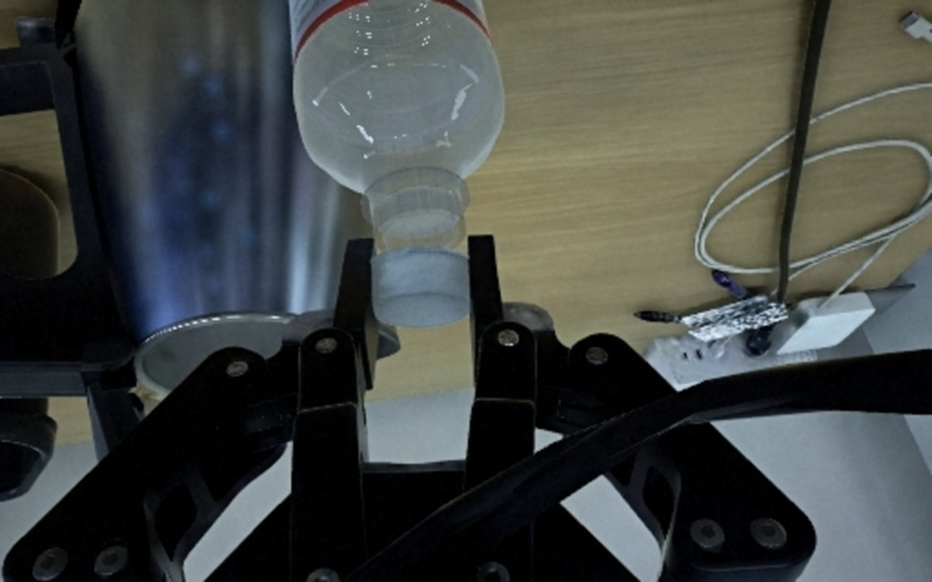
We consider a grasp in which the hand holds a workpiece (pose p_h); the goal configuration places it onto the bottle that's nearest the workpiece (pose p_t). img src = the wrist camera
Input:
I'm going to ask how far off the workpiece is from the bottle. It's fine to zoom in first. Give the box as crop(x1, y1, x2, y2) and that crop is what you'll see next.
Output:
crop(300, 170, 490, 360)
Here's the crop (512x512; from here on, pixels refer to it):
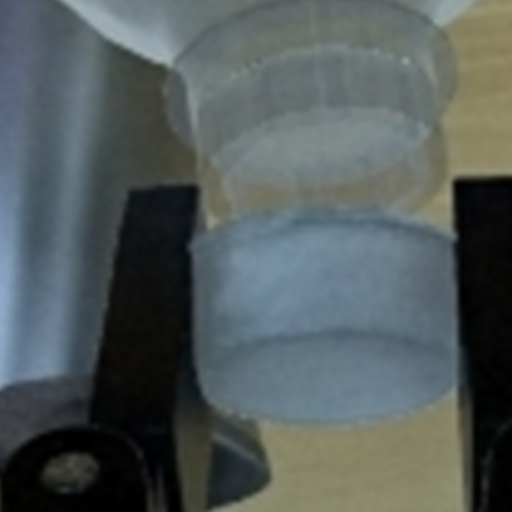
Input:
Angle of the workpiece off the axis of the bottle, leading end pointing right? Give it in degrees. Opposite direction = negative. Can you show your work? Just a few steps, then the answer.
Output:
Leading end at (325, 267)
10 mm back along its center line: (328, 362)
If it were straight, that would be at (339, 356)
The difference has a component of 11.8 px left
At about 10.56 px/mm, that's 11.8 / 10.56 = 1.1 mm
Its rear end leans asin(1.1 / 10) = 6° that way, so its leading end points right
Answer: +6
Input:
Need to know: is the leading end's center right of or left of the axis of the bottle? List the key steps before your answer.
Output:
Leading end at (325, 267), bottle at (327, 181)
Gap along the axis ≈ 11.4 mm
Pushed straight on, it lands at (310, 170)
Its miss has a component of 14.4 px left
Scale that way ≈ 9.97 px/mm
Offset = 14.4 / 9.97 = 1.4 mm
Answer: left
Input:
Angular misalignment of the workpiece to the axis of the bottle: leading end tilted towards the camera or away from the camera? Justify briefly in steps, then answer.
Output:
If it were straight, the workpiece would be seen about 59° from end-on
It's seen about 66° from end-on
Its rear end leans 66 - 59 = 7° away from the camera, so its leading end points towards the camera
Answer: towards
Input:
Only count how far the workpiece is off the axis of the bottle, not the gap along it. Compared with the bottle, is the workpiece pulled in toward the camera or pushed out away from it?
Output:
Pulled in
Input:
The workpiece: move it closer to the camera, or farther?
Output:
Farther
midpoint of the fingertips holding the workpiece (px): (328, 255)
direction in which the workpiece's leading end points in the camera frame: [-0.05, -0.92, 0.38]
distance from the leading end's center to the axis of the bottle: 2.9 mm
